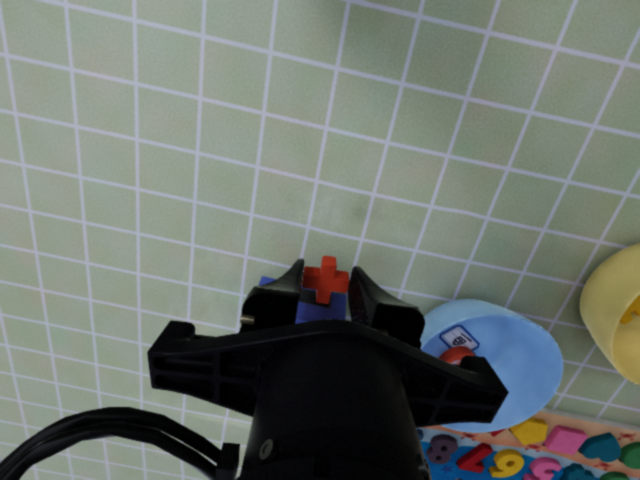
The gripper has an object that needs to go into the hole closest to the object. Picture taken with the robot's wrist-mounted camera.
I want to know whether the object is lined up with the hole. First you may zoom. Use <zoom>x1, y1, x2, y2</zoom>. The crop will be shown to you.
<zoom>250, 240, 360, 350</zoom>
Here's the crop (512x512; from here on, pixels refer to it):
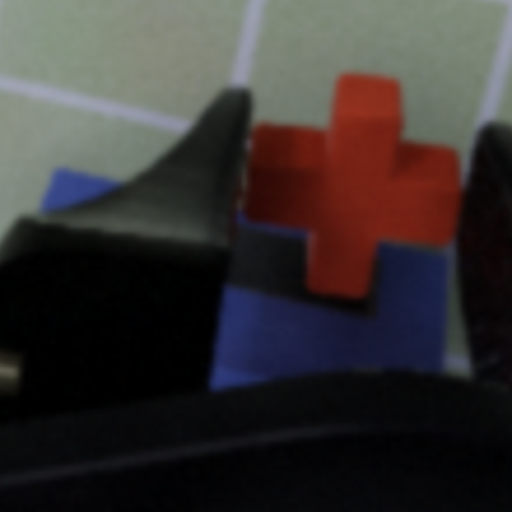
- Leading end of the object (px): [336, 273]
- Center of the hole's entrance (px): [272, 263]
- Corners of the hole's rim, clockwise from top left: [181, 212], [373, 256], [366, 315], [165, 269]
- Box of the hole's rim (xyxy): [165, 212, 373, 315]
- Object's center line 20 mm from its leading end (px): [356, 167]
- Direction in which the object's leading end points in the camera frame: [-0.15, 0.89, 0.44]
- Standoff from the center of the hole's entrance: 8.2 mm
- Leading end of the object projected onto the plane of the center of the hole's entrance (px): [325, 307]
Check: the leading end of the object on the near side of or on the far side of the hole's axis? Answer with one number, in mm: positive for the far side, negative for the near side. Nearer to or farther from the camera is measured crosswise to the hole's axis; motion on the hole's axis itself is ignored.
-5.9
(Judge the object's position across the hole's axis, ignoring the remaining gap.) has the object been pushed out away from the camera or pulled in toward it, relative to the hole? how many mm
pulled in toward the camera, 5.9 mm
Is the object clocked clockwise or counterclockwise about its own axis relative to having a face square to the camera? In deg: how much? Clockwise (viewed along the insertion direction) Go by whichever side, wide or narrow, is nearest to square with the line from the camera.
6 degrees counterclockwise
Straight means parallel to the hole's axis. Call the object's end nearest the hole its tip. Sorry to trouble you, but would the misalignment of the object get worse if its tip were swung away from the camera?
No
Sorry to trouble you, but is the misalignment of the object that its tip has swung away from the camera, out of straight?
No
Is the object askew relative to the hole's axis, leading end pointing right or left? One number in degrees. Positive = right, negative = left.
5
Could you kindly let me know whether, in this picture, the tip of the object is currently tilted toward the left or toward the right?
The tip is tilted toward the right.
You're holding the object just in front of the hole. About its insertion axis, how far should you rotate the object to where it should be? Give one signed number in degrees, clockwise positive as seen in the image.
+4°
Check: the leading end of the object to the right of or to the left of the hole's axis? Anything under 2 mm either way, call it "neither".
Right
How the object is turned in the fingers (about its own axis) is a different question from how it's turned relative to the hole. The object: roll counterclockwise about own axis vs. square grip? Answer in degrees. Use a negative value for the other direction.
-1
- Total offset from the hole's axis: 11.9 mm
